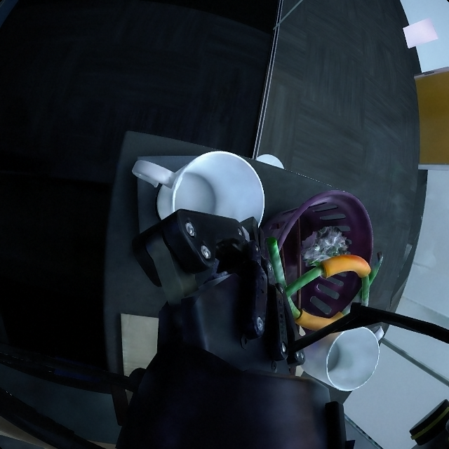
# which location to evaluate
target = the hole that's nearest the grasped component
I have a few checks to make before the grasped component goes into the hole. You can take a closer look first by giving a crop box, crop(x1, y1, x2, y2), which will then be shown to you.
crop(100, 120, 240, 260)
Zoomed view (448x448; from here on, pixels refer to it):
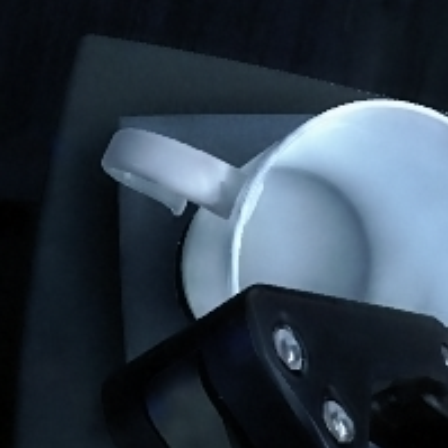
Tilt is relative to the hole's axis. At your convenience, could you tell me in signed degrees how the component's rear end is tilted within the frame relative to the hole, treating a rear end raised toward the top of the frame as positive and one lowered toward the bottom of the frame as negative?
+3°
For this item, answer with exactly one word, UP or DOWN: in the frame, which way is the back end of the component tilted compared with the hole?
UP
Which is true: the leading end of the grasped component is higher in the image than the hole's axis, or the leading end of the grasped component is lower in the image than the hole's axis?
higher
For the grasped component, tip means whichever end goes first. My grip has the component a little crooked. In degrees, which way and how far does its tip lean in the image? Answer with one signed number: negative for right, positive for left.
12°
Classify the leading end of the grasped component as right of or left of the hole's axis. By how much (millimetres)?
0.7 mm right
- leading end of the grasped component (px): [276, 264]
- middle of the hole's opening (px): [271, 272]
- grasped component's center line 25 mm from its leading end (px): [304, 264]
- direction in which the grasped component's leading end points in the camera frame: [-0.48, -0.10, 0.87]
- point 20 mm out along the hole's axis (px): [278, 277]
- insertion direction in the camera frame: [-0.29, -0.17, 0.94]
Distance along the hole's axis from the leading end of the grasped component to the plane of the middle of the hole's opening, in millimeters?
Can't tell exactly when looking along the axis: probably 4 to 29 mm. A side view would settle it.
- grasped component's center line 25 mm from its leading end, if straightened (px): [287, 270]
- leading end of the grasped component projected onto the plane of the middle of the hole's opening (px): [273, 262]
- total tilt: 12 deg
